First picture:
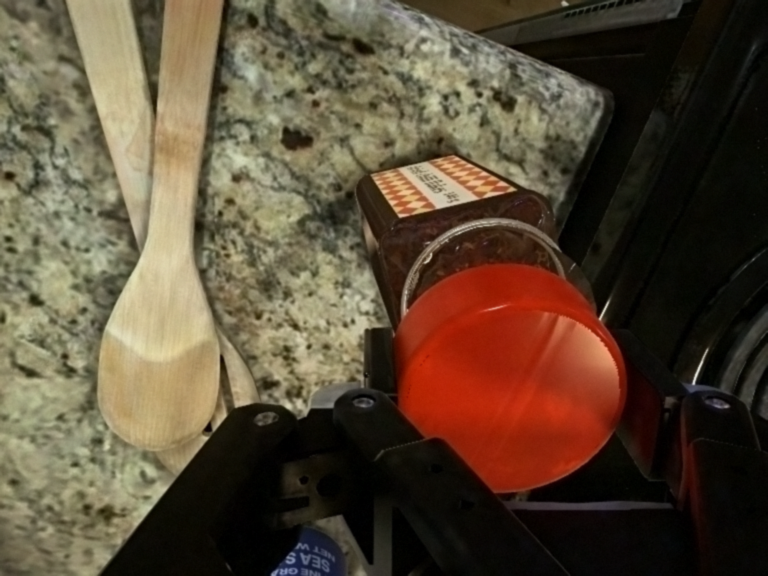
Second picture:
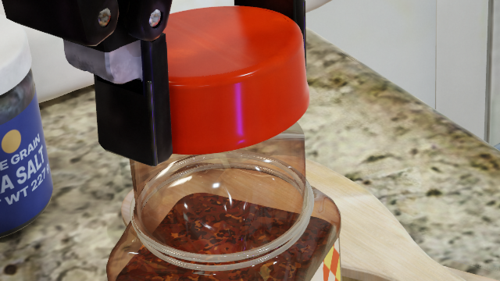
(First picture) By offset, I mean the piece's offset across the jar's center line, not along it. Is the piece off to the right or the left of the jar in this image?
The left
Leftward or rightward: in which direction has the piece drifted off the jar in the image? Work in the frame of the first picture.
Leftward
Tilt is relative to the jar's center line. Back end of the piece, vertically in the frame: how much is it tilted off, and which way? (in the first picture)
6°, down
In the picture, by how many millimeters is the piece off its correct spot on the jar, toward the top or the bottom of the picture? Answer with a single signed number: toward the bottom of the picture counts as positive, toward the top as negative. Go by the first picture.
+5.3 mm
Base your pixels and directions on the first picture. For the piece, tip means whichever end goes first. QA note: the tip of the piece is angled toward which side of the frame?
Right
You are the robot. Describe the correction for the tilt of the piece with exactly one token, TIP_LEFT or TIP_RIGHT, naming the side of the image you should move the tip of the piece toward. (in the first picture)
TIP_LEFT
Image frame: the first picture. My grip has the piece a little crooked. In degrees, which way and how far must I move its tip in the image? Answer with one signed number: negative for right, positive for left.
5°
